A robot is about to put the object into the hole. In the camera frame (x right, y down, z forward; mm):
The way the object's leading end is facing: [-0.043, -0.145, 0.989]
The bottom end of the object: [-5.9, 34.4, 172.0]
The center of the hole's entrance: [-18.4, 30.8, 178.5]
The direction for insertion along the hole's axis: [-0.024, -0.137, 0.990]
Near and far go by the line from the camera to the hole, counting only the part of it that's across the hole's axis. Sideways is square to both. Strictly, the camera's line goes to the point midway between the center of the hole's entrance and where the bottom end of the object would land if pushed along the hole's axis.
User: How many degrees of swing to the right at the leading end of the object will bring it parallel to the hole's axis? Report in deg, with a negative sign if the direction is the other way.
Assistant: 1
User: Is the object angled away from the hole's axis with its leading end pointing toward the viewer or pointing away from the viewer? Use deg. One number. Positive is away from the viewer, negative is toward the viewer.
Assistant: 0
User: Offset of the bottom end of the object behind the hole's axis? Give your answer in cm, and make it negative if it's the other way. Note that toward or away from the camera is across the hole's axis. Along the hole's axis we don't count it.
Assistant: 0.08
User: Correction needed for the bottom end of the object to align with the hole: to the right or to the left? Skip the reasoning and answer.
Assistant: left
